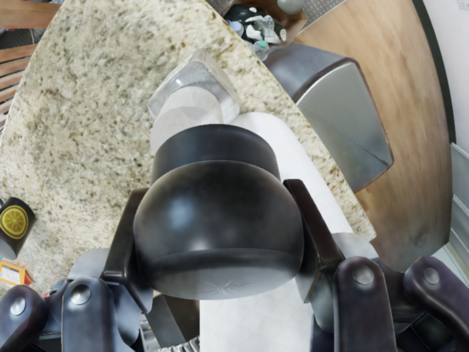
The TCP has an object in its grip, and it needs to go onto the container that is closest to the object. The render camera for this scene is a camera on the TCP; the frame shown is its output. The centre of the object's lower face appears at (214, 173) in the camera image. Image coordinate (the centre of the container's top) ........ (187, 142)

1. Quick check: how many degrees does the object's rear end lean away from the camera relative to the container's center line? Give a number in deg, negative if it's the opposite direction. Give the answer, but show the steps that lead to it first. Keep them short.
If it were straight, the object would be seen about 35° from end-on
It's seen about 49° from end-on
Its rear end leans 49 - 35 = 14° further from the camera, so its leading end points nearer to the camera
=> +14
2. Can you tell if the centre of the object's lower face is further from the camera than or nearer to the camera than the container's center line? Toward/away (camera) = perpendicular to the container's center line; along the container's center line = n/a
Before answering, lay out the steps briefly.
Leading end at (214, 173), container at (187, 142)
Gap along the axis ≈ 40.7 mm
Pushed straight on, it lands at (212, 129)
Its miss has a component of 14.8 px nearer to the camera
Scale that way ≈ 1.69 px/mm
Offset = 14.8 / 1.69 = 8.8 mm
=> nearer
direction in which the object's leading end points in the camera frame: [-0.09, -0.76, 0.64]
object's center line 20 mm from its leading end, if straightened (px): (217, 209)
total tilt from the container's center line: 14 degrees
